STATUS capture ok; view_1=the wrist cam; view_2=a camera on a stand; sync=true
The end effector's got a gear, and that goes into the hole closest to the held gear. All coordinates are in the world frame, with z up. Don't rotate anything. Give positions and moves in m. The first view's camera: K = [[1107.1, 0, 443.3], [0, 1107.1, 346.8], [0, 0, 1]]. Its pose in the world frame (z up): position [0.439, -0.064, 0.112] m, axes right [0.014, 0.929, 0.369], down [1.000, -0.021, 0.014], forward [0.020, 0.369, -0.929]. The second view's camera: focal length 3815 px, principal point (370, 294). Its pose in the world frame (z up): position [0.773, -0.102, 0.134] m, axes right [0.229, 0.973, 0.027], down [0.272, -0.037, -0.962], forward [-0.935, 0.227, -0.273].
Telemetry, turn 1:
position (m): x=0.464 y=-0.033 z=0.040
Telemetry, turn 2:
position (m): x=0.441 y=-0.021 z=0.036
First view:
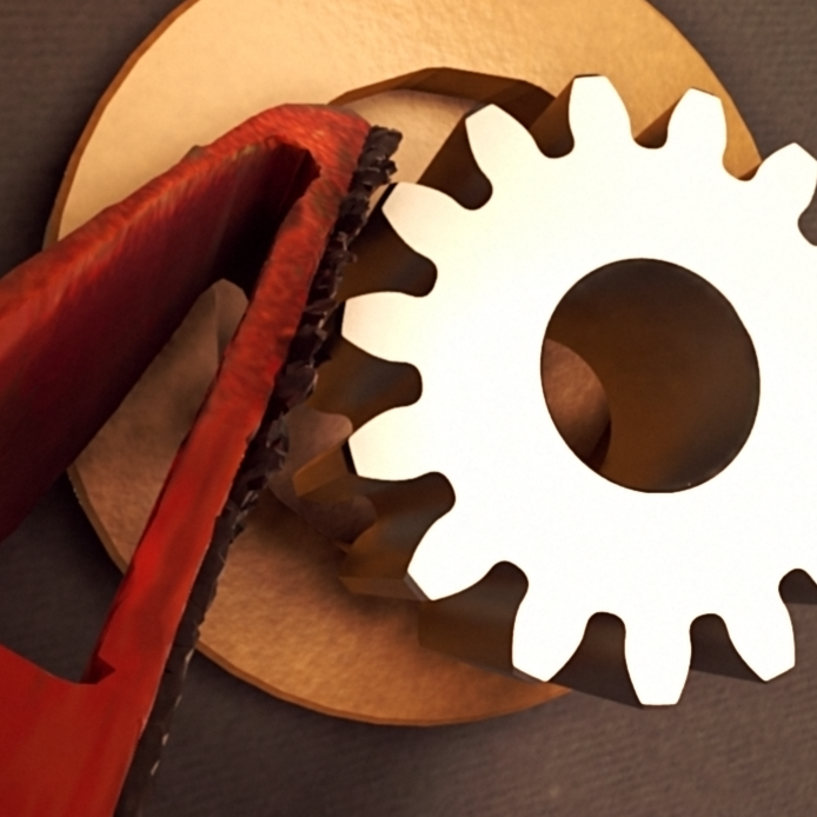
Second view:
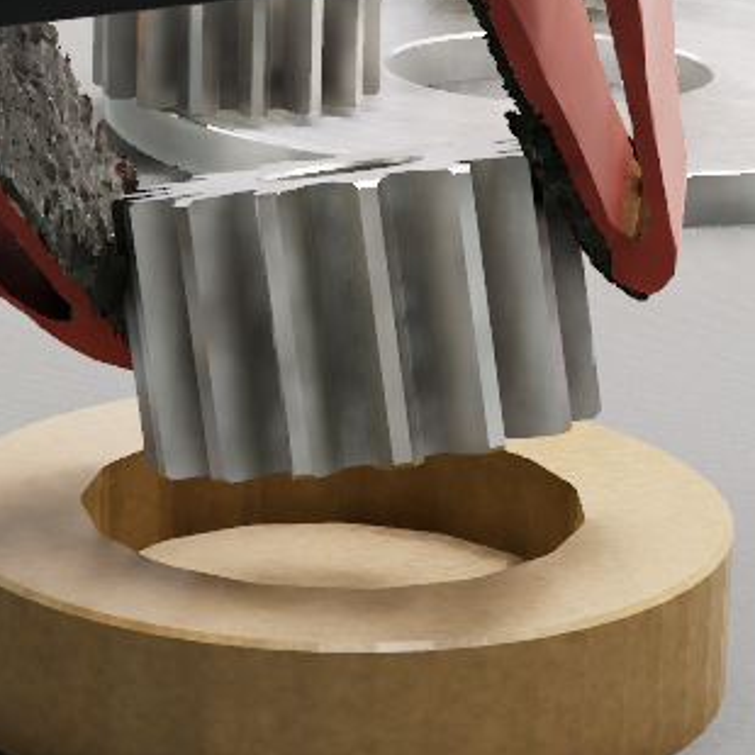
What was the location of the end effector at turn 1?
x=0.464 y=-0.033 z=0.040
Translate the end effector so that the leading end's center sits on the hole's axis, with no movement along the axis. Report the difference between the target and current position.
x=-0.009 y=-0.002 z=0.000
